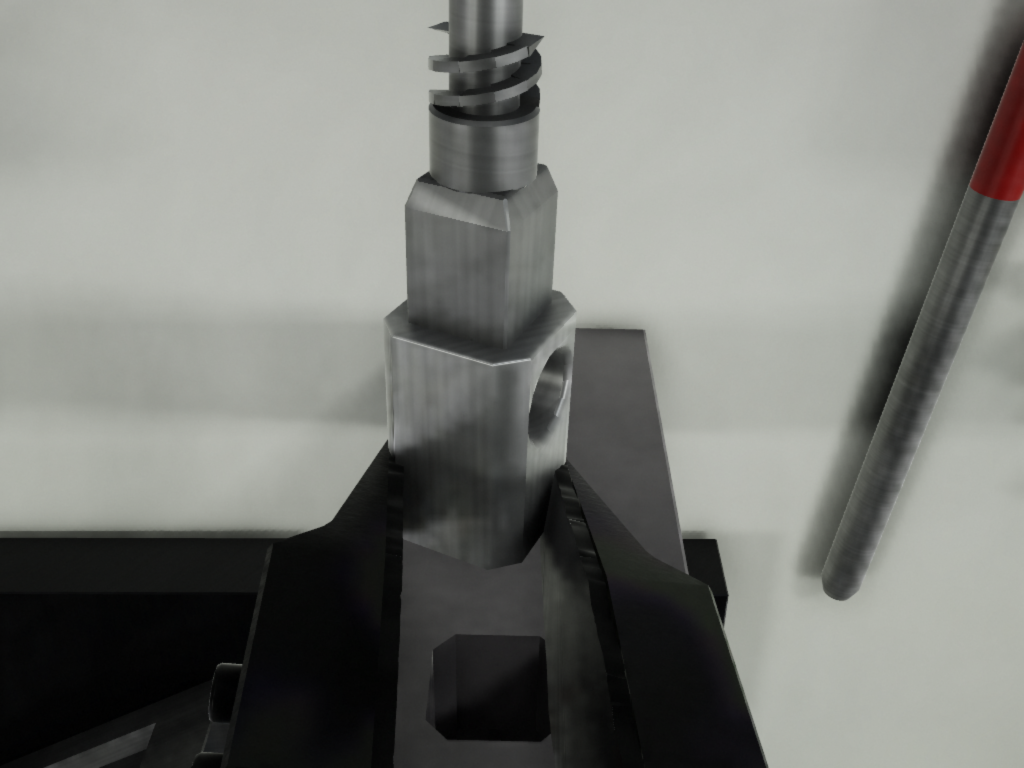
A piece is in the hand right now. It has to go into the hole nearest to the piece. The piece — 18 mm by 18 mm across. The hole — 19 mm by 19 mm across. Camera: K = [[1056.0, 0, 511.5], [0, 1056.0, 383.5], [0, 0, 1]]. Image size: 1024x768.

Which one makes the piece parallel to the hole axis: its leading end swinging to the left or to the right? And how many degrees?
0.8° right

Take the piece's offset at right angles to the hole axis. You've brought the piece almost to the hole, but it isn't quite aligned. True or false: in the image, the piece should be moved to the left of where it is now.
False

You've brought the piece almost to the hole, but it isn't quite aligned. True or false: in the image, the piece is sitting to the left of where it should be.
True

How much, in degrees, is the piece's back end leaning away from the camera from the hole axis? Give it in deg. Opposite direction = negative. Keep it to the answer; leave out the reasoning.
0.1

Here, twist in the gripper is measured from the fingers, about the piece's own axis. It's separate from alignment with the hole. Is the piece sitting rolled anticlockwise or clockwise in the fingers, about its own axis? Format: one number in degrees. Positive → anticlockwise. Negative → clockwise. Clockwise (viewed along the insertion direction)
-28.9

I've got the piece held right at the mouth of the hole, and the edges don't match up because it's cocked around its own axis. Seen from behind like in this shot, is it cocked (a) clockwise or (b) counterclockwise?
a

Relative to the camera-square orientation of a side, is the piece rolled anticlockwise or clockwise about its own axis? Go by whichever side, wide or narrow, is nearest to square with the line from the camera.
clockwise
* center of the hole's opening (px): (495, 685)
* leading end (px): (477, 512)
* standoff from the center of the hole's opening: 32.0 mm
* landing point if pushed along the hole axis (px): (478, 684)
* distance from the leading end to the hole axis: 2.5 mm
